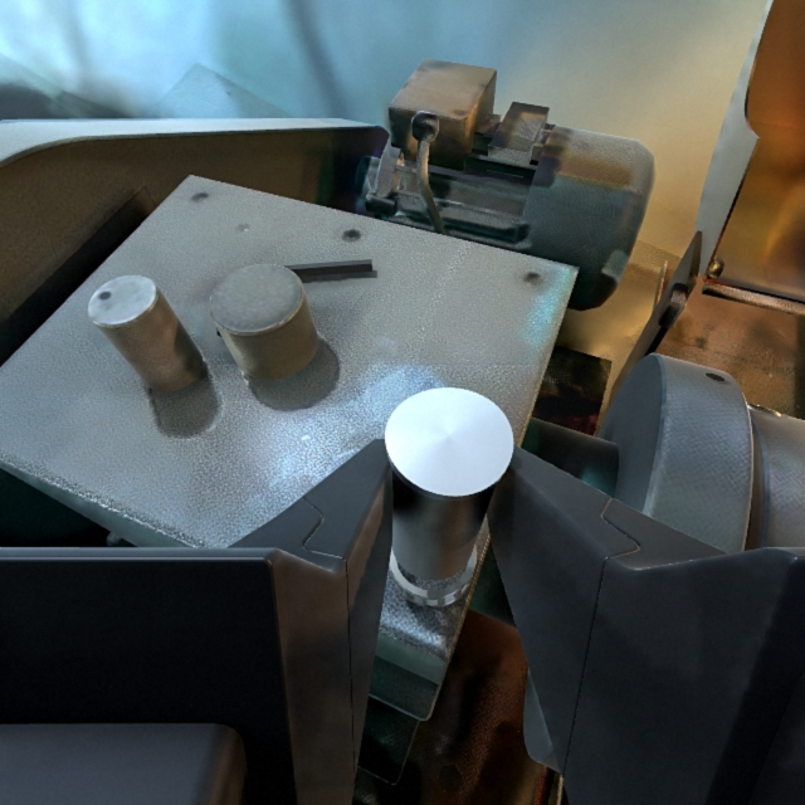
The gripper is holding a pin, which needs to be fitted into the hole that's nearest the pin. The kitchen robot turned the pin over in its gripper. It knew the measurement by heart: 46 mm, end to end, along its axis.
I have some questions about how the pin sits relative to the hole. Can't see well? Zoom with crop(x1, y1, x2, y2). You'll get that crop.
crop(320, 390, 580, 650)
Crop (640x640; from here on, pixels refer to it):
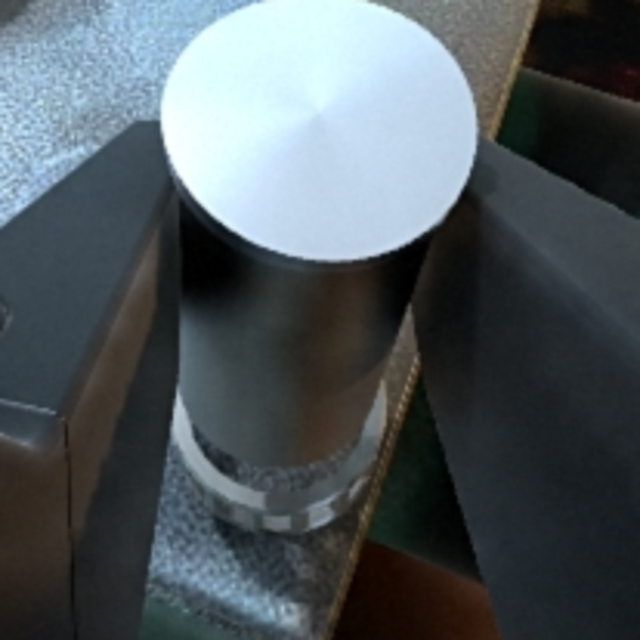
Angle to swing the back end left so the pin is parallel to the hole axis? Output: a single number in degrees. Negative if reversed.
+4
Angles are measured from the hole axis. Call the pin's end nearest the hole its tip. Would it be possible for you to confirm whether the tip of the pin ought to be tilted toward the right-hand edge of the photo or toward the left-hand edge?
It ought to be tilted toward the right-hand edge.
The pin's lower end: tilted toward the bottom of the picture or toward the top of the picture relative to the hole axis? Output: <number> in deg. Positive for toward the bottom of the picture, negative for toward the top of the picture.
+5
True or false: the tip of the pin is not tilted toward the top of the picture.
True
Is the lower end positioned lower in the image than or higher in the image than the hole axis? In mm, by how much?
2.6 mm lower
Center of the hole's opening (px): [275, 398]
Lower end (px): [276, 367]
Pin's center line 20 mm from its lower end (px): [291, 278]
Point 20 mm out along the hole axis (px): [275, 342]
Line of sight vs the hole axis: 15°
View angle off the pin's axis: 22°
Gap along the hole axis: 20.3 mm
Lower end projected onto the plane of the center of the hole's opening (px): [276, 421]
